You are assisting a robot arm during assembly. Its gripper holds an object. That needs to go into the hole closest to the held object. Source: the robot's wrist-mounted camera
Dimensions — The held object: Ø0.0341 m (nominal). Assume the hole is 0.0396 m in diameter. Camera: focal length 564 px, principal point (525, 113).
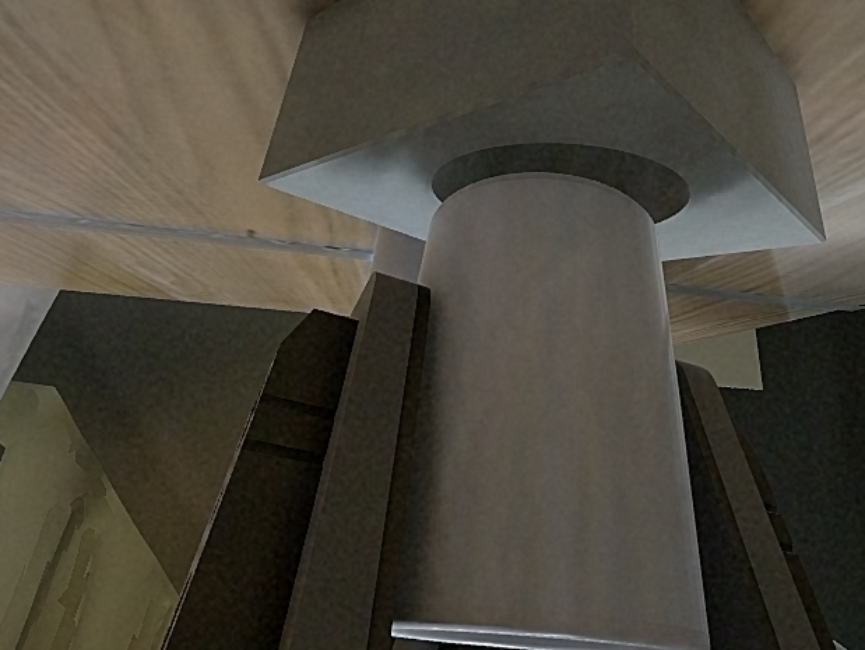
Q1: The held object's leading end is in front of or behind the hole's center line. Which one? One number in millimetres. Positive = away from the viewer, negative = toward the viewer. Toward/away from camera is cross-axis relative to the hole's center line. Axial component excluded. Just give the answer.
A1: 0

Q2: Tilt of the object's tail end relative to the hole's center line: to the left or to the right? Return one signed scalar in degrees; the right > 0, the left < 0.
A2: 1

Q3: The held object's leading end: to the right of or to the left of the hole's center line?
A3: left

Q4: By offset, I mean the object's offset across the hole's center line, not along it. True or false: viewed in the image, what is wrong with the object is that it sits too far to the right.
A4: False

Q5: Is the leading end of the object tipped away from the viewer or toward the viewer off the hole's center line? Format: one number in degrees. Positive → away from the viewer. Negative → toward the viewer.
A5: 16

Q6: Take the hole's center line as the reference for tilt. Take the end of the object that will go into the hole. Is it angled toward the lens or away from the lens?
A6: Away from the lens

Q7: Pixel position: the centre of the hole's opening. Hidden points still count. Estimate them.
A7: (558, 197)

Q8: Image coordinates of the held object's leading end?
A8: (542, 242)

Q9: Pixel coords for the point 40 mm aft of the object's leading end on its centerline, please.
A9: (528, 591)

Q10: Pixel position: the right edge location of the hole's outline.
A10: (687, 204)

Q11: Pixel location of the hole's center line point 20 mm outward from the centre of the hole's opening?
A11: (553, 334)

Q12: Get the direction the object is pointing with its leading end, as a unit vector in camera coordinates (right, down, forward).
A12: [0.06, -0.71, 0.70]

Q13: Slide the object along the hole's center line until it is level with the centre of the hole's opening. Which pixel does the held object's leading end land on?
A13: (544, 196)

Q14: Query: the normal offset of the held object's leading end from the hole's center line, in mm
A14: 2 mm
